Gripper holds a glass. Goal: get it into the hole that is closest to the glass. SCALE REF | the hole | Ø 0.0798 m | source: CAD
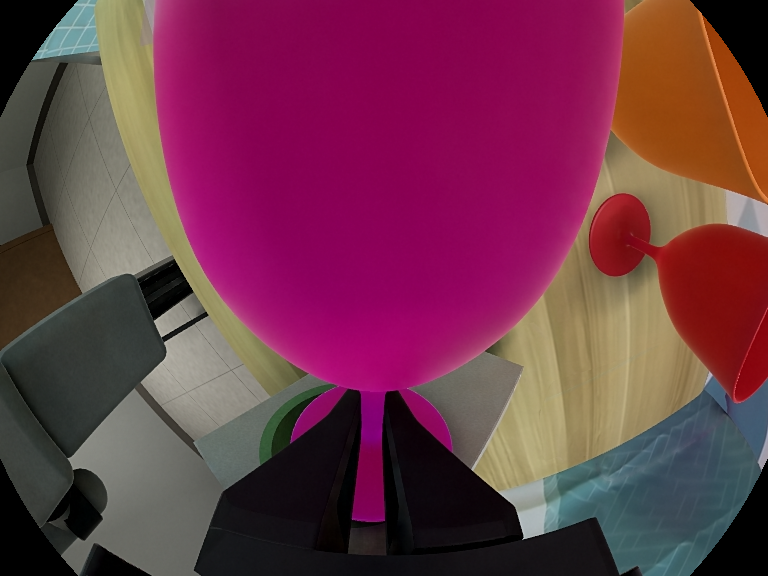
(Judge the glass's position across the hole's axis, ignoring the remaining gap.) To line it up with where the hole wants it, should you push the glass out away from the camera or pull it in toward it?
Push out

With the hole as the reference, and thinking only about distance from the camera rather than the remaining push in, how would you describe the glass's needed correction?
Further from the camera

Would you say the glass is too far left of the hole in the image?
No

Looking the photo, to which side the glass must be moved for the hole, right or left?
Left

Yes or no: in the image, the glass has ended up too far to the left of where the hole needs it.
No

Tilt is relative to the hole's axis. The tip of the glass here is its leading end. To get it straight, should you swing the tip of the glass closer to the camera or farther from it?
closer

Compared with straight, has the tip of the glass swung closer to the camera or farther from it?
farther

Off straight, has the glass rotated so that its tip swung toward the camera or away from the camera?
Away from the camera
